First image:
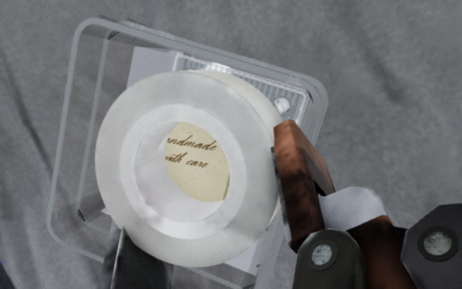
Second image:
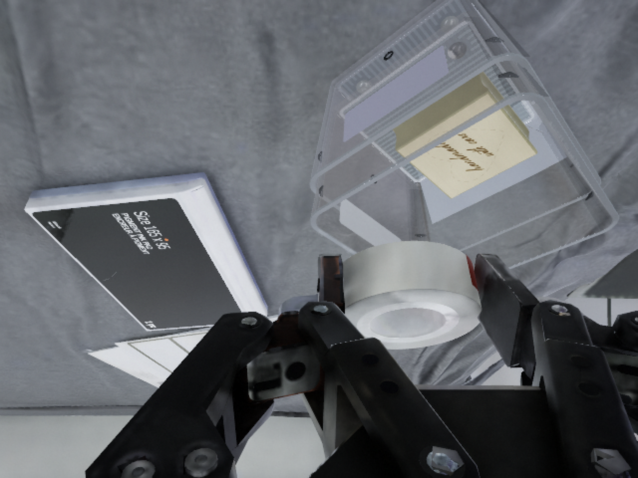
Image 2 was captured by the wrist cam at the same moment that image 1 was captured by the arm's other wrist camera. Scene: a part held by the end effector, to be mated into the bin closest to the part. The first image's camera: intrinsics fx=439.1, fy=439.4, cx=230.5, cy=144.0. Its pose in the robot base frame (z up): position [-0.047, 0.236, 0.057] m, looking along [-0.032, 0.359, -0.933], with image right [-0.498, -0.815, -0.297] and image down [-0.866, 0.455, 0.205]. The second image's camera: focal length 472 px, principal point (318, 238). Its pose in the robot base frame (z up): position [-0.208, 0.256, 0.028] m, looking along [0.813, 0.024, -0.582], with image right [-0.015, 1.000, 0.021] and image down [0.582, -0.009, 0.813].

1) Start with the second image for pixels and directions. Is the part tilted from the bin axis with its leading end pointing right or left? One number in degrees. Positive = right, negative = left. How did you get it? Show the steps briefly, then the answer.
Leading end at (401, 277)
10 mm back along its center line: (404, 301)
If it were straight, that would be at (404, 300)
The difference has a component of 0.5 px left
At about 2.69 px/mm, that's 0.5 / 2.69 = 0.2 mm
Its tail end leans asin(0.2 / 10) = 1° that way, so its leading end points right
Answer: +1
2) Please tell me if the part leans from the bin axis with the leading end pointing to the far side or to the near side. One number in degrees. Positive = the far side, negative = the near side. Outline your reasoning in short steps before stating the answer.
Leading end at (401, 277)
10 mm back along its center line: (404, 301)
If it were straight, that would be at (404, 300)
The difference has a component of 0.4 px to the far side
At about 1.26 px/mm, that's 0.4 / 1.26 = 0.3 mm
Its tail end leans asin(0.3 / 10) = 2° that way, so its leading end points to the near side
Answer: -2
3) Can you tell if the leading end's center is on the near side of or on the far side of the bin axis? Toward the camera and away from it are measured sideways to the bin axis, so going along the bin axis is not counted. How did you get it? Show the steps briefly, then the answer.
The second image: leading end at (401, 277), bin at (465, 223)
The first image: leading end at (206, 158), bin at (165, 172)
Let g be the gap along the axis, d the offset away from the second image's camera, and s the offset to the right in the second image
s ≈ -28.9 mm
In the second image it looks 14.7 mm out along the axis: 0.82 g + 0.57 d + 0.05 s = 14.7
In the first image it looks 2.8 mm across the axis (down is positive): -0.96 d + 0.29 s = 2.8
Solving: g = 27.8 mm, d = -11.6 mm
Answer: Near side
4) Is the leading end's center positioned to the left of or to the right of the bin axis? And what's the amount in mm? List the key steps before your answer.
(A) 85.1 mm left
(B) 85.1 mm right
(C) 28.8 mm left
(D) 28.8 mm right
Leading end at (401, 277), bin at (465, 223)
Gap along the axis ≈ 27.8 mm
Pushed straight in, it lands at (393, 220)
Its miss has a component of 70.1 px left
Scale that way ≈ 2.43 px/mm
Offset = 70.1 / 2.43 = 28.8 mm
Answer: C
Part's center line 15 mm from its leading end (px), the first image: (186, 169)
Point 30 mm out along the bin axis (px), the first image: (125, 197)
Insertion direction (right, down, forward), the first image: [0.30, -0.21, 0.93]
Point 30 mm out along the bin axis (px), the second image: (481, 284)
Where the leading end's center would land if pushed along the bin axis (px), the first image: (233, 140)
